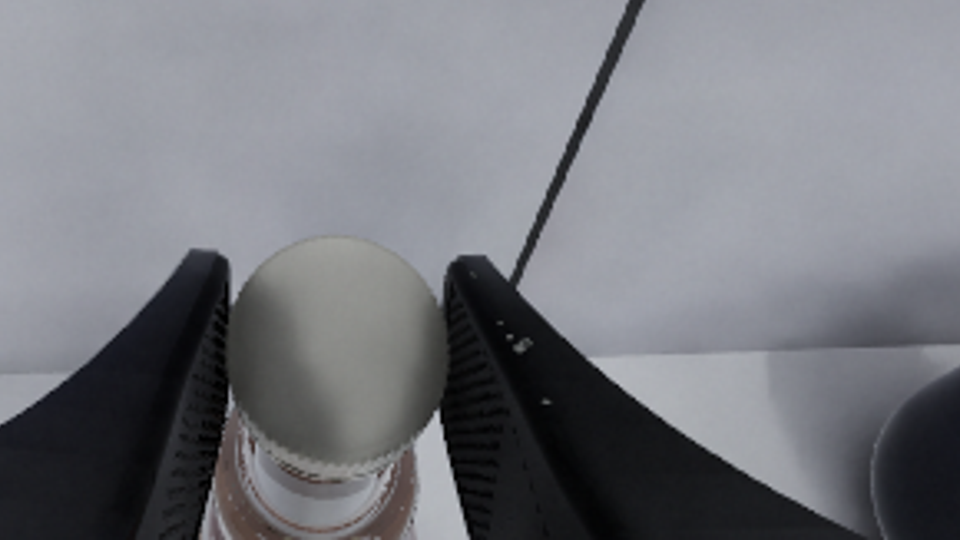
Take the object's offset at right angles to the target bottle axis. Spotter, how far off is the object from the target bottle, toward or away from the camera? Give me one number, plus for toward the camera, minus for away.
-4 mm
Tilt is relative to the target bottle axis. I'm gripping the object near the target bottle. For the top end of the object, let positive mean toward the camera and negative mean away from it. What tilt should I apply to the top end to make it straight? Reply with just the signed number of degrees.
-12
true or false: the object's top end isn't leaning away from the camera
true
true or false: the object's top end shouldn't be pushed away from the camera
false
